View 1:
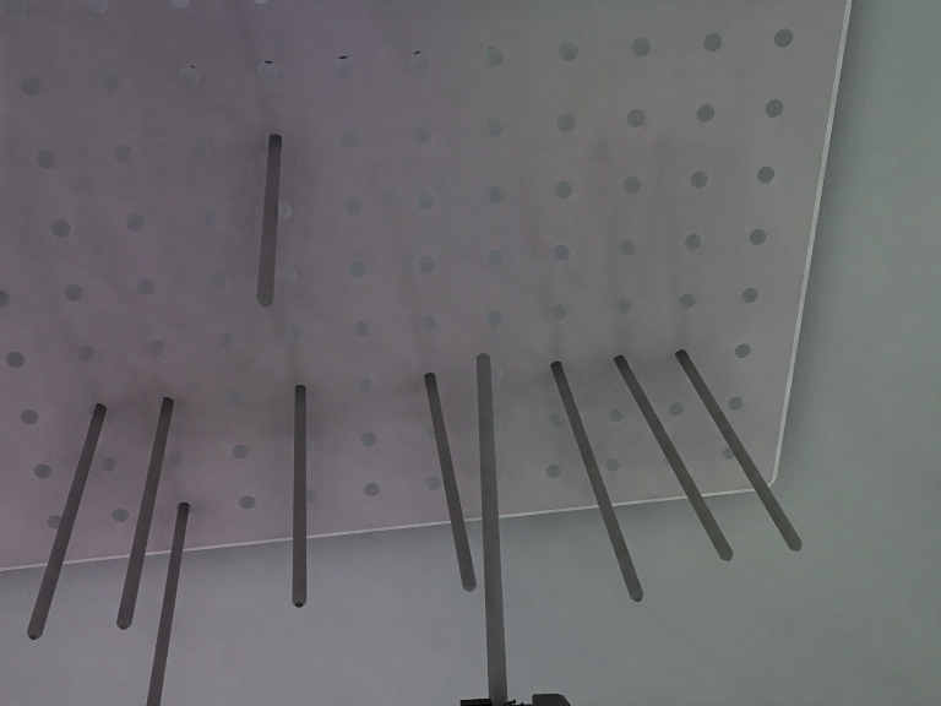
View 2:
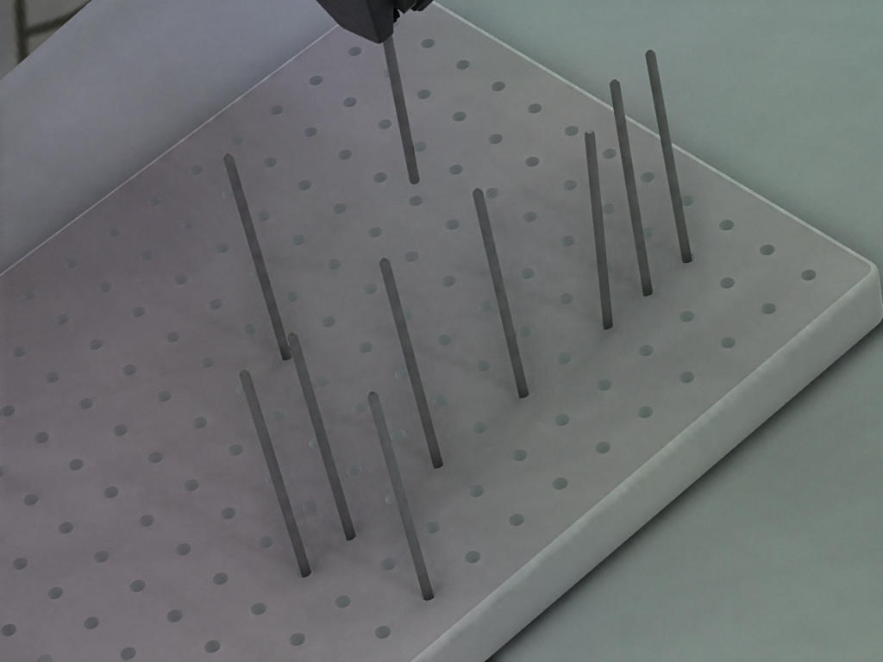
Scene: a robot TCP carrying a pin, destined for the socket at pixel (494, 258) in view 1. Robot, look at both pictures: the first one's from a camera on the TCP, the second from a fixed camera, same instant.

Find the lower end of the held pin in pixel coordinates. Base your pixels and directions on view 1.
x=483, y=355
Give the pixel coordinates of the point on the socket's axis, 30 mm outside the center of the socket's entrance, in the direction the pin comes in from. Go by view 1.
x=531, y=361
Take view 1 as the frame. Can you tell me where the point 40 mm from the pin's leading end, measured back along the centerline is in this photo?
x=496, y=652
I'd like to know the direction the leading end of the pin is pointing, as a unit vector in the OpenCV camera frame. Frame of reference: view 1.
[-0.02, -0.68, 0.74]
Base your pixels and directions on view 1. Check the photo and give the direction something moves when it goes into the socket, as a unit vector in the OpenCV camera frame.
[-0.13, -0.49, 0.86]
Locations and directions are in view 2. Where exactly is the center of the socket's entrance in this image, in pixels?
x=486, y=306
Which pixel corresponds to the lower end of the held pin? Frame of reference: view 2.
x=415, y=182
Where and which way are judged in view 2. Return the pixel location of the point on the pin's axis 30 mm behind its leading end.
x=395, y=78
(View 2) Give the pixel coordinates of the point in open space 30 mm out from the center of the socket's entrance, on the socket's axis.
x=457, y=179
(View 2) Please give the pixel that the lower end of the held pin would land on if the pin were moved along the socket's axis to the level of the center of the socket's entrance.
x=448, y=319
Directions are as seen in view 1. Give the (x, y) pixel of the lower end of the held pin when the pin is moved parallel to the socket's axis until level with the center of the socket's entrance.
x=451, y=243
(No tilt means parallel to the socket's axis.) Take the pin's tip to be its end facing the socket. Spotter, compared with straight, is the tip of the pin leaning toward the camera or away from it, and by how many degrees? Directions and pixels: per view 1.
Toward the camera, 11°
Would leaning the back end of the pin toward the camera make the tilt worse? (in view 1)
No
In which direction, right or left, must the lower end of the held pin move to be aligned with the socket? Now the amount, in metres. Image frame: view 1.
right, 0.0053 m
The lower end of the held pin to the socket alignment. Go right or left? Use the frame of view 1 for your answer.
right
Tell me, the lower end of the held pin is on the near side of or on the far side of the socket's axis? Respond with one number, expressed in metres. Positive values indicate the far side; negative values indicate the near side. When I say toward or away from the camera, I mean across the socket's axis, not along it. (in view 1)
-0.0044
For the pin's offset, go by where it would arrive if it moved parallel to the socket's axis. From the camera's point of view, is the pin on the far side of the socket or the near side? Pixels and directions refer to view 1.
The near side
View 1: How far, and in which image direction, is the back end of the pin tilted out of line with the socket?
10° to the left
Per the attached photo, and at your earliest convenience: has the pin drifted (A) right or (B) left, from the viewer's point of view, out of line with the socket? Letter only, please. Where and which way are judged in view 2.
B
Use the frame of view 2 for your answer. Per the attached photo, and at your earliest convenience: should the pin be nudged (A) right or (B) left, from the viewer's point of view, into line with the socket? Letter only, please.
A
